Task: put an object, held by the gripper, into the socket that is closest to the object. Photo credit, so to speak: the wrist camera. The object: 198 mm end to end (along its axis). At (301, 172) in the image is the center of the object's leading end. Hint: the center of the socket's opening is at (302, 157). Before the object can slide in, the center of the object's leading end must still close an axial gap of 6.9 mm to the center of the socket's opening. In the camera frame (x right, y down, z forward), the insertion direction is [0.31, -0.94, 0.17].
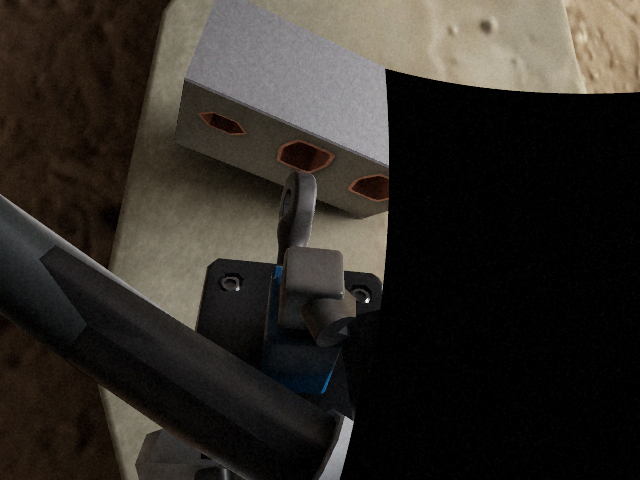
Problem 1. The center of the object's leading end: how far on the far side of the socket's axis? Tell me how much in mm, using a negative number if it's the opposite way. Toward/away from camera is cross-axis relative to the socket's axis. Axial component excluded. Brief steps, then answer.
Leading end at (301, 172), socket at (302, 157)
Gap along the axis ≈ 6.9 mm
Pushed straight in, it lands at (308, 150)
Its miss has a component of 8.8 px towards the camera
Scale that way ≈ 1.08 px/mm
Offset = 8.8 / 1.08 = 8.1 mm
Answer: -8.1
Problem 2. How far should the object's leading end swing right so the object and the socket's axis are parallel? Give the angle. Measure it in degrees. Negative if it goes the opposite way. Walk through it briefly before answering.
Leading end at (301, 172)
10 mm back along its center line: (297, 206)
If it were straight, that would be at (290, 204)
The difference has a component of 7.8 px right
At about 3.58 px/mm, that's 7.8 / 3.58 = 2.2 mm
Its rear end leans asin(2.2 / 10) = 13° that way, so its leading end points left
Answer: 13
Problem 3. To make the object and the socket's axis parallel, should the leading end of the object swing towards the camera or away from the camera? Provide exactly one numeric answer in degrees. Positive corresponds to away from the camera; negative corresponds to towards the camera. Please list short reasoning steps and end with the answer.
Leading end at (301, 172)
10 mm back along its center line: (297, 206)
If it were straight, that would be at (290, 204)
The difference has a component of 0.5 px away from the camera
At about 0.78 px/mm, that's 0.5 / 0.78 = 0.6 mm
Its rear end leans asin(0.6 / 10) = 3° that way, so its leading end points towards the camera
Answer: 3
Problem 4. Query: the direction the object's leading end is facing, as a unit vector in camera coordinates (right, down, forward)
[0.10, -0.99, 0.09]
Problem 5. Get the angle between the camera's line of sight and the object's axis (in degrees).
78 degrees
